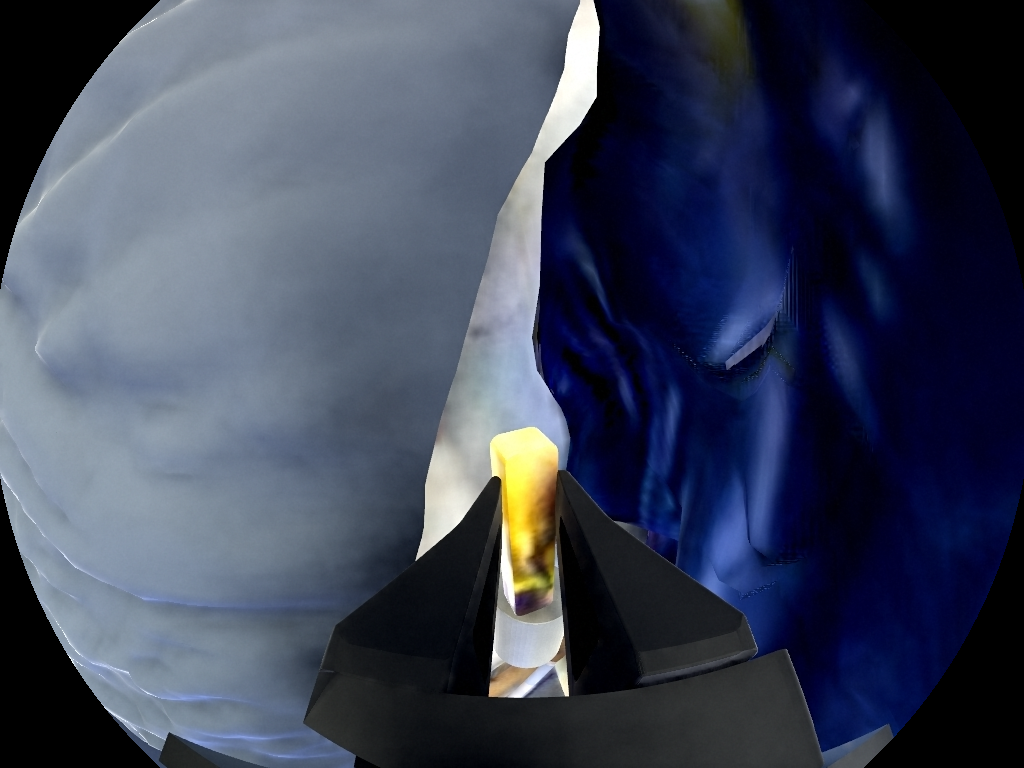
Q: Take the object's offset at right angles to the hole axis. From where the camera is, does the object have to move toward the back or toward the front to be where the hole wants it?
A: back
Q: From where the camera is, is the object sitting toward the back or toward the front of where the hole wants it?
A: front
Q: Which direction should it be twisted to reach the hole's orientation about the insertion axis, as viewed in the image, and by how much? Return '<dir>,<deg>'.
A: clockwise,13
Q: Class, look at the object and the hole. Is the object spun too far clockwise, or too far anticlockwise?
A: anticlockwise
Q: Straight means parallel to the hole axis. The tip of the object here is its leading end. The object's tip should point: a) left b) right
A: a
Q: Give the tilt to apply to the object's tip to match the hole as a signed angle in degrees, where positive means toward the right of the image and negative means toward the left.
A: -5°
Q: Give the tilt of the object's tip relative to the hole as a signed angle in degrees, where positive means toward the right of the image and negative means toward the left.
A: +5°
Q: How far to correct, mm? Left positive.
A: -1.9 mm
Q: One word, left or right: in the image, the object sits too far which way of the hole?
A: left
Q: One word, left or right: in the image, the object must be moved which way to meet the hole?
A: right
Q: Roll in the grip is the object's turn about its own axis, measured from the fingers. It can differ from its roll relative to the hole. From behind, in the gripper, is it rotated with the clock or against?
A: against
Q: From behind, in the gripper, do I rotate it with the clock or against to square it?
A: with
